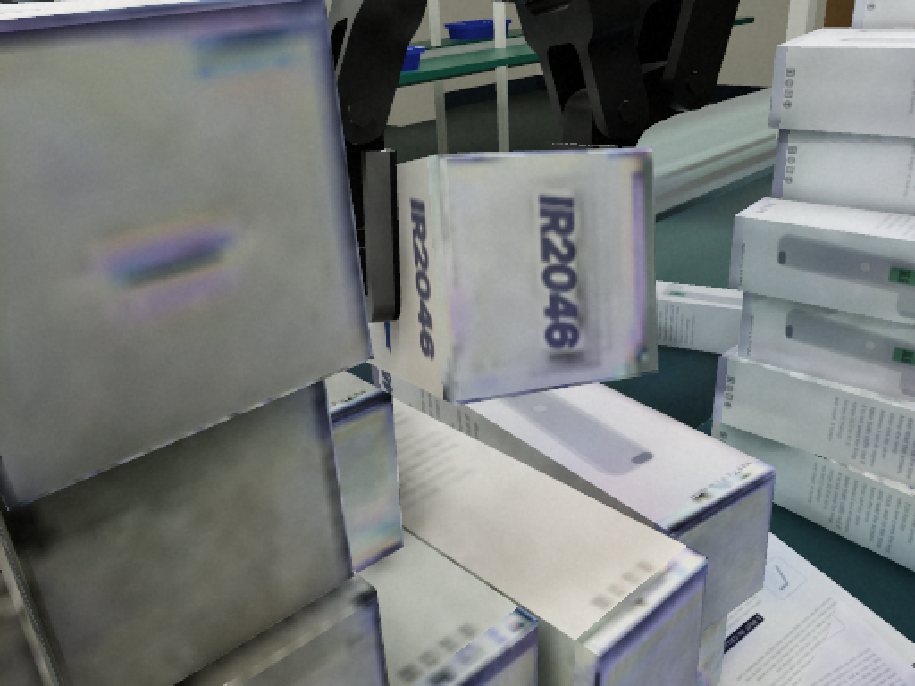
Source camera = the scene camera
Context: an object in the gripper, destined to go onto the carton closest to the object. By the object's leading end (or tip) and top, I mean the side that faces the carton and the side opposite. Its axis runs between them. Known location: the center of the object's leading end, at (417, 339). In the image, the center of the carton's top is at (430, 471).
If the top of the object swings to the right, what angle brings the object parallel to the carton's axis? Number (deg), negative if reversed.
-0.8
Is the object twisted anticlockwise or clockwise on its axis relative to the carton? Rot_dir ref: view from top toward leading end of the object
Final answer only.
Clockwise
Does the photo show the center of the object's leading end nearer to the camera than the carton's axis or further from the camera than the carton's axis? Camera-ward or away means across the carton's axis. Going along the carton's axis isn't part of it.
Further
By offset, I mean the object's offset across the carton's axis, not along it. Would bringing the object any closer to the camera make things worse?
No
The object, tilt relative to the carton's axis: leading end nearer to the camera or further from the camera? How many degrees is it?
Nearer, 15.4°
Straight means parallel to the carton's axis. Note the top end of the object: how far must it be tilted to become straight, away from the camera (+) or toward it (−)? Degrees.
-15.4°
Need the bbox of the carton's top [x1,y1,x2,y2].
[230, 367, 711, 656]
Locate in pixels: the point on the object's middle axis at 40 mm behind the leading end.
(408, 203)
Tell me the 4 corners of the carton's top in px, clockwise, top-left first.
(230, 411), (336, 367), (711, 555), (598, 656)
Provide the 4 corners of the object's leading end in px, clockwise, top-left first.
(283, 320), (399, 307), (660, 373), (457, 406)
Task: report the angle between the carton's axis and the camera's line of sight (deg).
56.6°
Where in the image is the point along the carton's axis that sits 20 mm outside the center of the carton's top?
(425, 416)
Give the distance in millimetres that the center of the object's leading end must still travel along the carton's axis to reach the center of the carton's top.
45.2 mm
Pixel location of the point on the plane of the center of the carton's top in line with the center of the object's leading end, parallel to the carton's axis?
(428, 467)
